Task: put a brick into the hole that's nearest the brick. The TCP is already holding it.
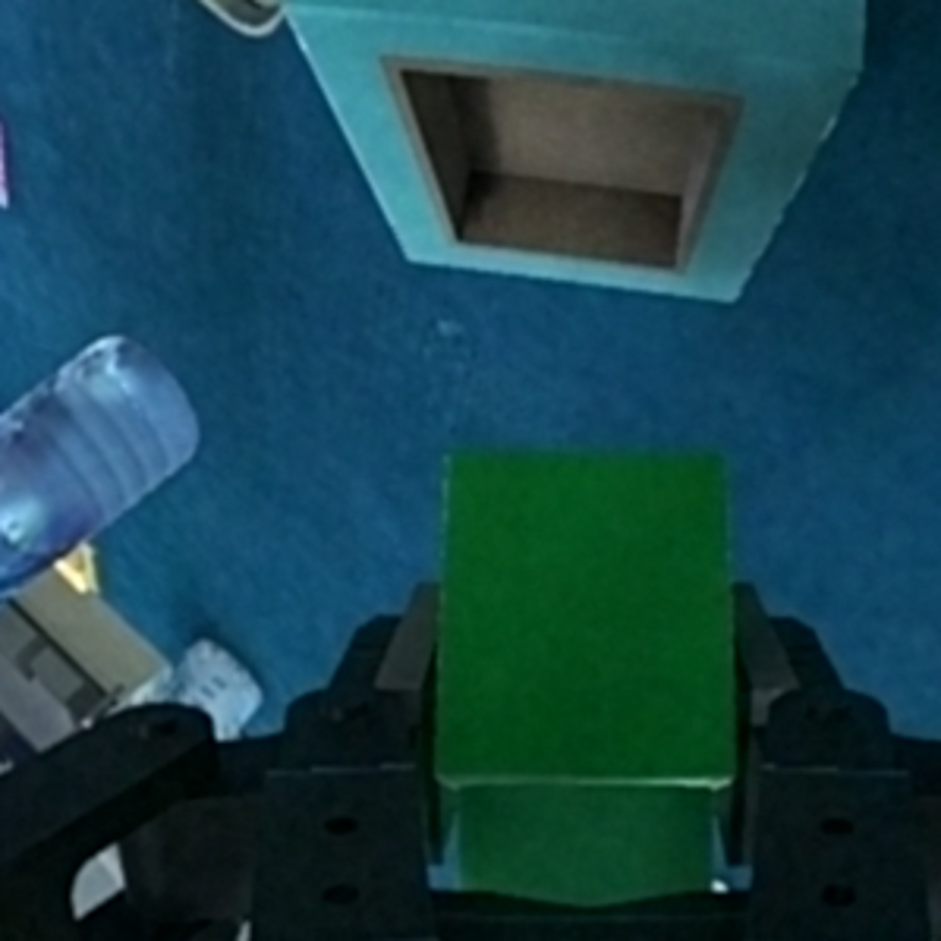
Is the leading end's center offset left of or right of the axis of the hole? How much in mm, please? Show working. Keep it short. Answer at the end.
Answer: Leading end at [585, 528], hole at [563, 187]
Gap along the axis ≈ 42.7 mm
Pushed straight in, it lands at [624, 223]
Its miss has a component of 65.0 px right
Scale that way ≈ 7.41 px/mm
Offset = 65.0 / 7.41 = 8.8 mm
Final answer: right, 8.8 mm
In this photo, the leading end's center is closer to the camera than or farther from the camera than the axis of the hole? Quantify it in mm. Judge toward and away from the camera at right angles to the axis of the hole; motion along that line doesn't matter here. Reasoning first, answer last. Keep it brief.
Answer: Leading end at [585, 528], hole at [563, 187]
Gap along the axis ≈ 42.7 mm
Pushed straight in, it lands at [624, 223]
Its miss has a component of 27.1 px farther from the camera
Scale that way ≈ 2.3 px/mm
Offset = 27.1 / 2.3 = 11.8 mm
Final answer: farther, 11.8 mm
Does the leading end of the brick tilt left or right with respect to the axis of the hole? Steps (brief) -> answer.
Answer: Leading end at [585, 528]
30 mm back along its center line: [584, 752]
If it were straight, that would be at [555, 749]
The difference has a component of 27.3 px right
At about 7.67 px/mm, that's 27.3 / 7.67 = 3.6 mm
Its tail end leans asin(3.6 / 30) = 7° that way, so its leading end points left
Final answer: left
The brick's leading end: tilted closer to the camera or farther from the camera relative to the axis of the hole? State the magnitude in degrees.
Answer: farther, 14°
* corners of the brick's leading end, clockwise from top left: [445, 450], [726, 450], [680, 581], [487, 580]
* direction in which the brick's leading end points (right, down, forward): [0.01, -0.92, 0.38]
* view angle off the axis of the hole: 71°
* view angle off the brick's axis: 74°
